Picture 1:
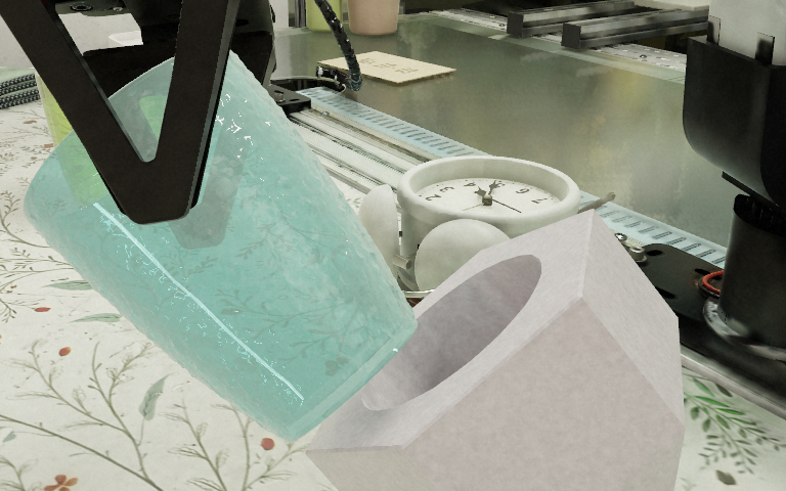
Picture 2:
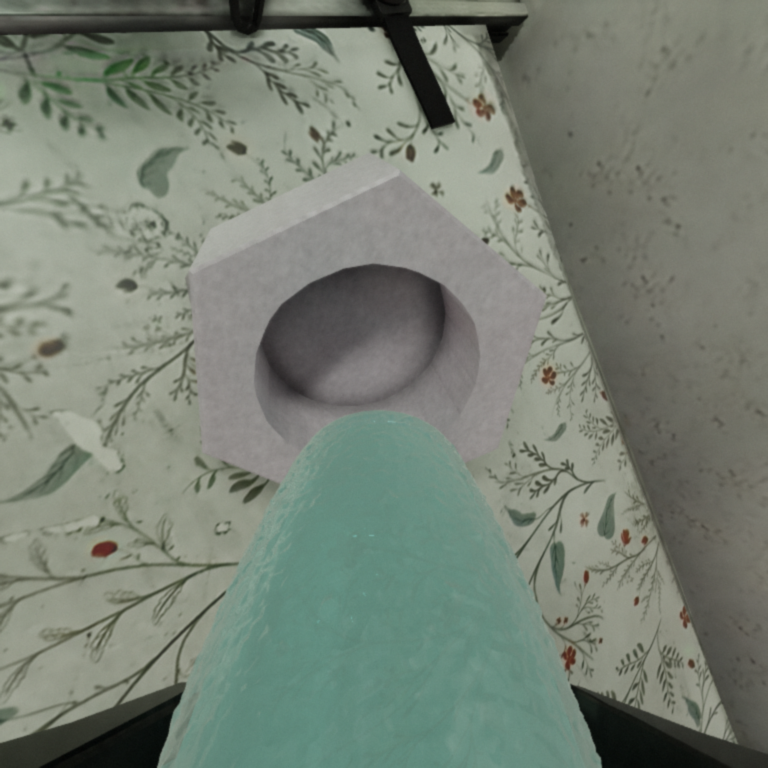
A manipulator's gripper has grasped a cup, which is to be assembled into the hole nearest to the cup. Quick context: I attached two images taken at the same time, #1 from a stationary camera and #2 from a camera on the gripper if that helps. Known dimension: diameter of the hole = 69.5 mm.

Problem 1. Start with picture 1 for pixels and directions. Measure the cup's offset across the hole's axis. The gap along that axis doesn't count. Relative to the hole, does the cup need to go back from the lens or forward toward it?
Back from the lens, 4 mm.
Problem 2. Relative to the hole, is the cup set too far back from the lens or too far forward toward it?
Too far forward toward the lens, 4 mm.
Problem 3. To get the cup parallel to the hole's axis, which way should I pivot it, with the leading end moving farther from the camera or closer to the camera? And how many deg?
Farther, 10°
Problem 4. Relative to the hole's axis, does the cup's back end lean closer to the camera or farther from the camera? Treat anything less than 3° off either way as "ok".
Farther
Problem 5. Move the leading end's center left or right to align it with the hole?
Right
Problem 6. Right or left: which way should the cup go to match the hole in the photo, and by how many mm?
Right, 32 mm
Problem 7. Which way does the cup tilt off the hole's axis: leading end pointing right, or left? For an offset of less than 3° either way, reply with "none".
none
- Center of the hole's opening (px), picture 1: [449, 328]
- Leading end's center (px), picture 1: [355, 383]
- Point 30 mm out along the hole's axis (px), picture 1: [387, 255]
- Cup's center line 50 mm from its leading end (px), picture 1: [243, 258]
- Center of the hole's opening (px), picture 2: [371, 376]
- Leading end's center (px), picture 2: [378, 473]
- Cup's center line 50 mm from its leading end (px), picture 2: [378, 618]
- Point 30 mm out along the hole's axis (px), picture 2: [391, 435]
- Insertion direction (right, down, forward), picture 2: [-0.19, -0.51, 0.84]
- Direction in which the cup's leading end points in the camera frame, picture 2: [-0.01, -0.52, 0.85]
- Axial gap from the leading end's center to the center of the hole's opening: 8 mm
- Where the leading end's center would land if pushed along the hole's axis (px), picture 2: [374, 458]
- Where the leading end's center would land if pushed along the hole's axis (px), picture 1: [371, 401]
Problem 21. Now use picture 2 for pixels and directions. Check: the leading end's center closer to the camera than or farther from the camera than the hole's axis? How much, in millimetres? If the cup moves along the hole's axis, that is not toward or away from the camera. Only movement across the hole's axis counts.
Farther, 32 mm
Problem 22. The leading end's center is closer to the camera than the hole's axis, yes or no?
No
